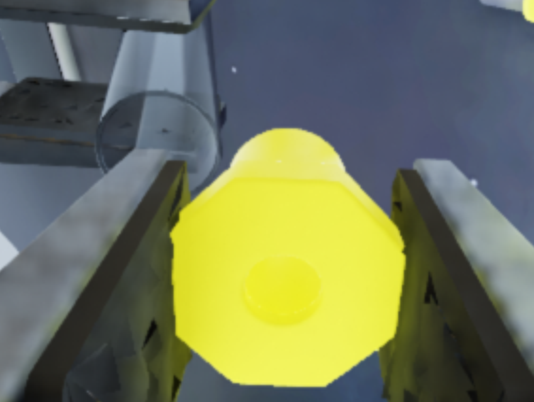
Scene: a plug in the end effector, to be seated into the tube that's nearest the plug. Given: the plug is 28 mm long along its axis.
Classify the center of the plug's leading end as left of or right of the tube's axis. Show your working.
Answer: Leading end at [287, 185], tube at [159, 150]
Gap along the axis ≈ 14.6 mm
Pushed straight in, it lands at [275, 136]
Its miss has a component of 117.2 px right
Scale that way ≈ 6.66 px/mm
Offset = 117.2 / 6.66 = 17.6 mm
Answer: Right
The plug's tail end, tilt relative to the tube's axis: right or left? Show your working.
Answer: Leading end at [287, 185]
20 mm back along its center line: [284, 252]
If it were straight, that would be at [307, 275]
The difference has a component of 23.1 px left
At about 9.09 px/mm, that's 23.1 / 9.09 = 2.5 mm
Its tail end leans asin(2.5 / 20) = 7° that way, so its leading end points right
Answer: Left
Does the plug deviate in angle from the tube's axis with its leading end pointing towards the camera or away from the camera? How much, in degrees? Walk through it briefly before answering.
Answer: If it were straight, the plug would be seen about 31° from end-on
It's seen about 21° from end-on
Its tail end leans 31 - 21 = 10° towards the camera, so its leading end points away from the camera
Answer: Away, 10 degrees
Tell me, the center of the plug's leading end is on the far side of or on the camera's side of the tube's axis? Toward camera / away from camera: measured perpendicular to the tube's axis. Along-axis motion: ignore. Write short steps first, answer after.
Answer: Leading end at [287, 185], tube at [159, 150]
Gap along the axis ≈ 14.6 mm
Pushed straight in, it lands at [275, 136]
Its miss has a component of 6.9 px towards the camera
Scale that way ≈ 6.01 px/mm
Offset = 6.9 / 6.01 = 1.1 mm
Answer: Camera's side
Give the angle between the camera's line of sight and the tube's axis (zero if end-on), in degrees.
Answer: 27 degrees
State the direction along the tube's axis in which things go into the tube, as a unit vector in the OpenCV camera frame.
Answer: [-0.12, -0.57, 0.81]
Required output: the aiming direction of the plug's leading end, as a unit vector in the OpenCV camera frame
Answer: [0.01, -0.45, 0.89]
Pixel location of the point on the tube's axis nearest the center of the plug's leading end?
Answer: [155, 201]
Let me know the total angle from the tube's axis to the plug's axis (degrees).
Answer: 11 degrees
